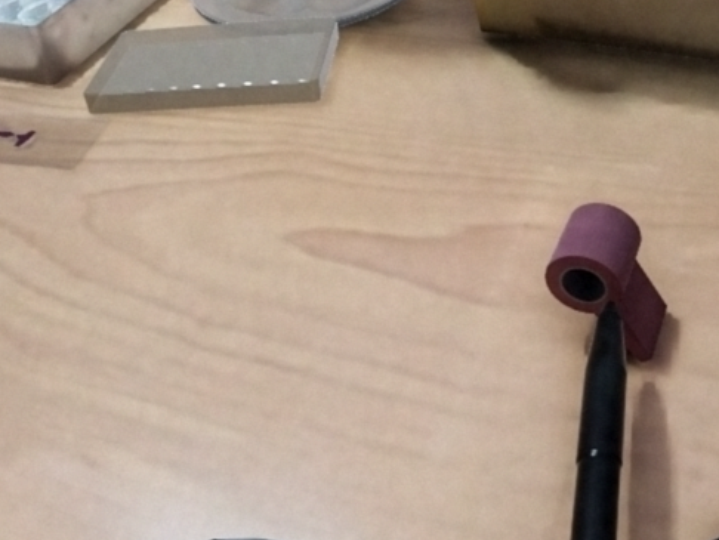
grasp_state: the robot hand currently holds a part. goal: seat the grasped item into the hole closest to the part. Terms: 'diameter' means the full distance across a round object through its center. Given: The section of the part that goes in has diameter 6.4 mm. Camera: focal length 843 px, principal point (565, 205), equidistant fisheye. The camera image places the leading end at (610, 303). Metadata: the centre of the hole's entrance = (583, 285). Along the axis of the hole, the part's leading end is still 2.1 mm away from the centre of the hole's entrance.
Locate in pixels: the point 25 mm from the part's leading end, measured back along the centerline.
(605, 395)

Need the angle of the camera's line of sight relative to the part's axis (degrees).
44

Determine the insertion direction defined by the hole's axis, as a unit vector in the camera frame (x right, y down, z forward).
[0.29, -0.63, 0.73]

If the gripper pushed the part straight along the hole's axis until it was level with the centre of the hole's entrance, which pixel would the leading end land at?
(613, 296)

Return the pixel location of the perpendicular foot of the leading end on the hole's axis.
(580, 292)

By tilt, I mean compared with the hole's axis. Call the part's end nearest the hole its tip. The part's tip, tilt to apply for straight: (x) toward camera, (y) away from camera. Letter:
x

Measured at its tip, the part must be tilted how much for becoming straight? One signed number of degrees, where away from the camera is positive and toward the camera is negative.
-6°

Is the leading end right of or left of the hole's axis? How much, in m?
0.0067 m right

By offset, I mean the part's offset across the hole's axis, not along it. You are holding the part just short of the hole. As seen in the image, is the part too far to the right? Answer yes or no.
Yes

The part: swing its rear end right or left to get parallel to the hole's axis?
Left
